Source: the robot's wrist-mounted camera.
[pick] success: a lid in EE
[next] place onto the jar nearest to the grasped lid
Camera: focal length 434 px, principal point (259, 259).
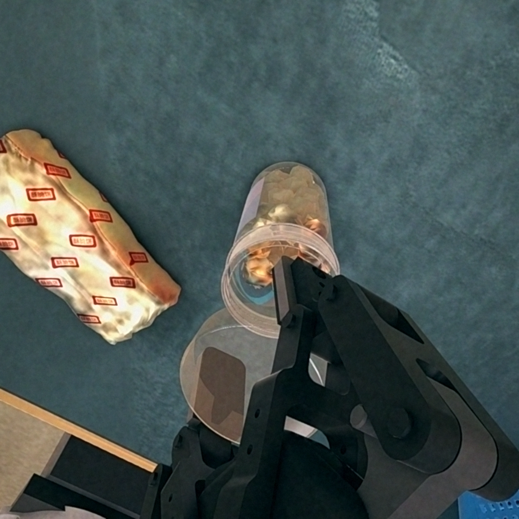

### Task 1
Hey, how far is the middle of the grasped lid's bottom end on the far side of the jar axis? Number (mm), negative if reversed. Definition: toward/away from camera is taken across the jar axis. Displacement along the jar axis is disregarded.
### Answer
7.1
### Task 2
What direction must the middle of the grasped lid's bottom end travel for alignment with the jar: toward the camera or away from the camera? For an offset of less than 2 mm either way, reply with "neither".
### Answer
Toward
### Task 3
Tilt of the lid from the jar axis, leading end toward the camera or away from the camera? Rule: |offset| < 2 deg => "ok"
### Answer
Away
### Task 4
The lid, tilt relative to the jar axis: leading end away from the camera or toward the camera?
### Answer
Away
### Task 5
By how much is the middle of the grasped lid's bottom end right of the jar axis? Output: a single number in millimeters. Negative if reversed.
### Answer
-5.1
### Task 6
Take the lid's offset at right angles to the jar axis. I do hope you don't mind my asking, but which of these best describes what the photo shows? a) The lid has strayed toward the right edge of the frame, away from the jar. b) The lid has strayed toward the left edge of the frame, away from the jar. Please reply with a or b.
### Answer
b
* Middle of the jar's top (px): (280, 292)
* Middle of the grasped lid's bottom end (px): (260, 365)
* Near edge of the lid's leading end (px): (267, 304)
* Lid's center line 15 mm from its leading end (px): (251, 391)
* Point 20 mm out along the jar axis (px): (278, 319)
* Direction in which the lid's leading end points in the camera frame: [0.23, -0.39, 0.89]
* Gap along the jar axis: 40.7 mm
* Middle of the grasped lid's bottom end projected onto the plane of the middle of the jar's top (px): (268, 303)
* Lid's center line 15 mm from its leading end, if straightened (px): (257, 395)
